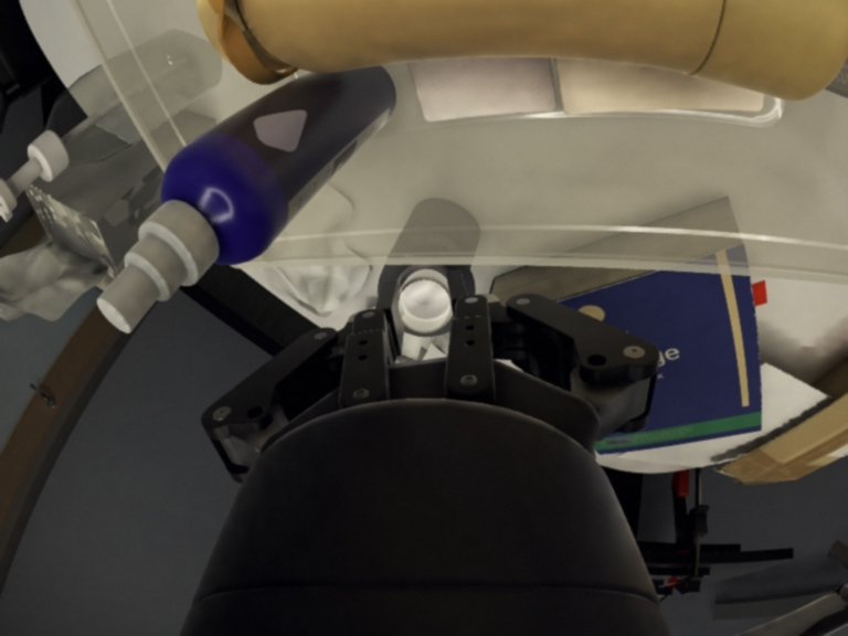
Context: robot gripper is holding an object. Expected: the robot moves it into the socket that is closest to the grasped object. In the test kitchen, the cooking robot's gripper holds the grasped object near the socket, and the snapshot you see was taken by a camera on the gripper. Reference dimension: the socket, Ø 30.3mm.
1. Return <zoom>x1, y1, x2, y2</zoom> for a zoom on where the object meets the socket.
<zoom>360, 220, 500, 360</zoom>
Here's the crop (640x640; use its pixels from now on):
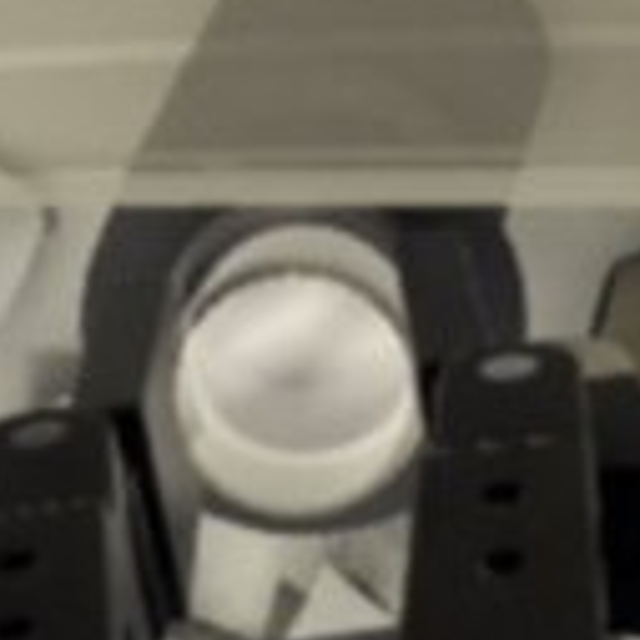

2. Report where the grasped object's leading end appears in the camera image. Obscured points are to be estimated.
[304, 340]

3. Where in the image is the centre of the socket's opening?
[304, 331]

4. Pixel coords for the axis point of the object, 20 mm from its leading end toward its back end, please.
[299, 364]

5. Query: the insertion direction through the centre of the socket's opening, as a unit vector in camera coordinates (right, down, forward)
[0.00, -0.36, 0.93]

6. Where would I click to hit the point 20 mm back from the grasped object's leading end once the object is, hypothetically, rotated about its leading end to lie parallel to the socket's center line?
[306, 398]

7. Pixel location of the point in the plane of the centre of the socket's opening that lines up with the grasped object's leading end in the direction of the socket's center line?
[304, 329]

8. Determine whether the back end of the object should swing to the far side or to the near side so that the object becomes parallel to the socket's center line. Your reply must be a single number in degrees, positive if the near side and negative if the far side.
-10

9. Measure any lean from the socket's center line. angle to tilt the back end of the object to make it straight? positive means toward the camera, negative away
-10°
